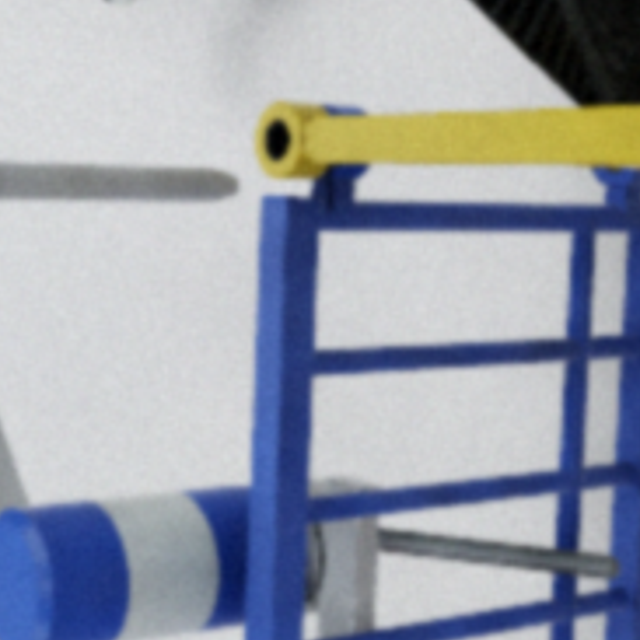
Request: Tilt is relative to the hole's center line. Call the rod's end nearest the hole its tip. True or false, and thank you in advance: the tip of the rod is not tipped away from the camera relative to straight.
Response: False

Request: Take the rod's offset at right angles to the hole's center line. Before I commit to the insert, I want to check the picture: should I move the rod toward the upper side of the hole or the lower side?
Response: Move it toward the upper side in the picture.

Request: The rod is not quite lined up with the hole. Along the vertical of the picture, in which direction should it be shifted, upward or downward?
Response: Upward
